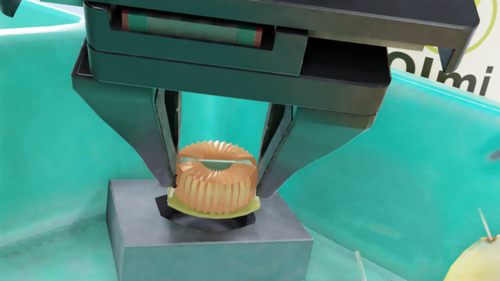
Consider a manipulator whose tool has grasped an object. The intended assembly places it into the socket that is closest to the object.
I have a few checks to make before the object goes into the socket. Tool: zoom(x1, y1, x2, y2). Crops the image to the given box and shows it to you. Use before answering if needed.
zoom(90, 51, 320, 281)
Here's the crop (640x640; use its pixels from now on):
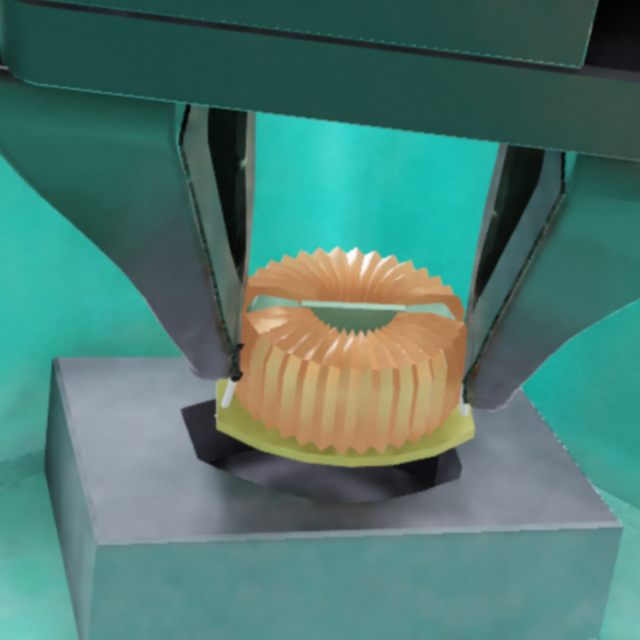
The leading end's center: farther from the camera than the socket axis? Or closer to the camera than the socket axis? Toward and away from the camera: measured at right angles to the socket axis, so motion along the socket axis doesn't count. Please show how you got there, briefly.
Leading end at [339, 403], socket at [326, 440]
Gap along the axis ≈ 4.4 mm
Pushed straight in, it lands at [335, 433]
Its miss has a component of 7.9 px farther from the camera
Scale that way ≈ 3.61 px/mm
Offset = 7.9 / 3.61 = 2.2 mm
Answer: farther
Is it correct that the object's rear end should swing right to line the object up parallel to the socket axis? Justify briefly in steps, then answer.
Leading end at [339, 403]
10 mm back along its center line: [346, 339]
If it were straight, that would be at [349, 333]
The difference has a component of 2.1 px left
At about 7.86 px/mm, that's 2.1 / 7.86 = 0.3 mm
Its rear end leans asin(0.3 / 10) = 2° that way, so its leading end points right
Answer: yes
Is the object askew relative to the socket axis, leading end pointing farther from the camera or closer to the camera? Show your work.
If it were straight, the object would be seen about 63° from end-on
It's seen about 54° from end-on
Its rear end leans 63 - 54 = 9° closer to the camera, so its leading end points farther from the camera
Answer: farther
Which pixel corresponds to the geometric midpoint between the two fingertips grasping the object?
[349, 358]
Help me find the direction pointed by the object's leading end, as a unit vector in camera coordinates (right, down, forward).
[-0.12, 0.86, 0.50]
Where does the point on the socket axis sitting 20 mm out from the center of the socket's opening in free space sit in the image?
[347, 299]
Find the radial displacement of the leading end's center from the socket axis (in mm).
2.4 mm
